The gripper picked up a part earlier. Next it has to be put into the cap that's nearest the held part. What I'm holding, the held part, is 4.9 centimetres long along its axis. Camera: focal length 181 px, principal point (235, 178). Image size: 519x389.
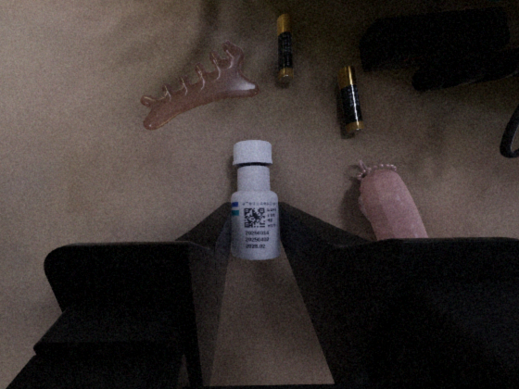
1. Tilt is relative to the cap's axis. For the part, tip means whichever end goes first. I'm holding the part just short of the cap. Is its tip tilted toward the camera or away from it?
Away from the camera.
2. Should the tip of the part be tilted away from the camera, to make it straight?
No
